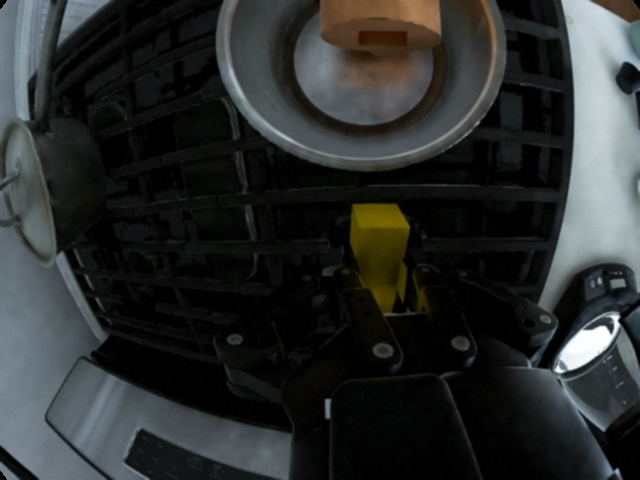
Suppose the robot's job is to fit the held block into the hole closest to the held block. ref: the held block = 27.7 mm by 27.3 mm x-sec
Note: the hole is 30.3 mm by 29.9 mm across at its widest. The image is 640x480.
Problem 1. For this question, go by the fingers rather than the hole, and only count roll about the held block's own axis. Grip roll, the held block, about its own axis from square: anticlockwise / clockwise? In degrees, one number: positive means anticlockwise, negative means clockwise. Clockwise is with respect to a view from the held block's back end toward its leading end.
-3
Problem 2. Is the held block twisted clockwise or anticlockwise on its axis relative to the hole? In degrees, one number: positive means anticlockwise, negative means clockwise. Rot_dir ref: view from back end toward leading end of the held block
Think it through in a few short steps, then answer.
Across its leading end, its midline runs from [355, 214] to [403, 213]
Matched to the hole, that would run from [355, 210] to [404, 217]
So it's rolled about 18° clockwise
So: -18
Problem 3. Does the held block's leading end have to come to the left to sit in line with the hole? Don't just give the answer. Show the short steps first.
Leading end at [379, 214], hole at [381, 38]
Gap along the axis ≈ 100.0 mm
Pushed straight in, it lands at [383, 26]
Its miss has a component of 3.0 px to the right
Scale that way ≈ 1.88 px/mm
Offset = 3.0 / 1.88 = 1.6 mm
So: yes
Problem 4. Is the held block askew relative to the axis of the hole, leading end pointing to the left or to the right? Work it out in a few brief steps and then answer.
Leading end at [379, 214]
50 mm back along its center line: [371, 282]
If it were straight, that would be at [372, 289]
The difference has a component of 2.4 px to the left
At about 1.56 px/mm, that's 2.4 / 1.56 = 1.5 mm
Its back end leans asin(1.5 / 50) = 2° that way, so its leading end points to the right
So: right
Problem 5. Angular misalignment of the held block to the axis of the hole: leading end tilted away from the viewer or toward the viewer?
toward
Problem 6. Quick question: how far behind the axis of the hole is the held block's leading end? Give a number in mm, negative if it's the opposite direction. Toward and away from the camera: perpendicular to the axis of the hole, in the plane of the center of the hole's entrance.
-21.7
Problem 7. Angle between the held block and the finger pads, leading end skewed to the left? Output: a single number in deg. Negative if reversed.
-1
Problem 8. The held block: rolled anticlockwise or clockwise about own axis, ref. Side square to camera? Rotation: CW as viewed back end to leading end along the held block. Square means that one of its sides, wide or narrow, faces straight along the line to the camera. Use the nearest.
clockwise
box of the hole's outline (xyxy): [350, 31, 407, 46]
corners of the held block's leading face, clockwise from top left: [351, 203], [396, 202], [410, 226], [358, 227]
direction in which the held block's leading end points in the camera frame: [-0.01, -0.83, -0.56]
